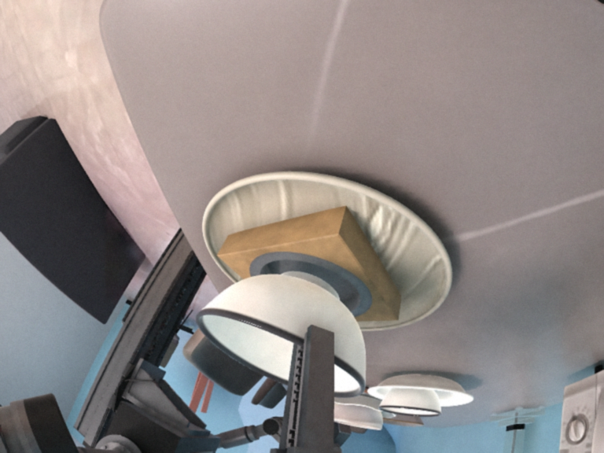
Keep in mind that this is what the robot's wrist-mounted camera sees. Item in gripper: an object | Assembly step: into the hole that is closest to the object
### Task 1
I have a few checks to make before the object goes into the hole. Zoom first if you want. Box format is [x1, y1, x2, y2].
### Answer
[210, 210, 430, 430]
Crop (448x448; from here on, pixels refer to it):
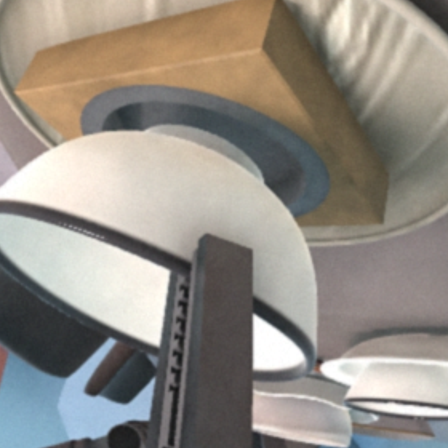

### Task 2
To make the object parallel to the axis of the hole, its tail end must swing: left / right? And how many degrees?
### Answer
right, 5°

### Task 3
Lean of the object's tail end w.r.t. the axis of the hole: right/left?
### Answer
left

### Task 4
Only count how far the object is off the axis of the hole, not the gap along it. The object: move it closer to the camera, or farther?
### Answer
Farther

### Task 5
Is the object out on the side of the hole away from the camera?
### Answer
No

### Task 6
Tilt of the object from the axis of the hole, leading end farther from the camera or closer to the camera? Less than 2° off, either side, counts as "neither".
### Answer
farther

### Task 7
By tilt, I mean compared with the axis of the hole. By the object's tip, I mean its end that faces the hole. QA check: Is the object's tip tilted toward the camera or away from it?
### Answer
The tip is tilted 3° away from the camera.
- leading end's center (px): (200, 166)
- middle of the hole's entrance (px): (201, 164)
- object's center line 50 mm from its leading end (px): (144, 289)
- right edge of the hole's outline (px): (301, 195)
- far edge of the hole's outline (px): (188, 202)
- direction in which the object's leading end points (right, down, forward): [0.37, -0.67, 0.65]
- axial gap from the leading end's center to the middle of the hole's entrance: 6 mm
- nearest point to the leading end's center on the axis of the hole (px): (196, 178)
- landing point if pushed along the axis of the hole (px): (204, 152)
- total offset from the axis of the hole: 11 mm
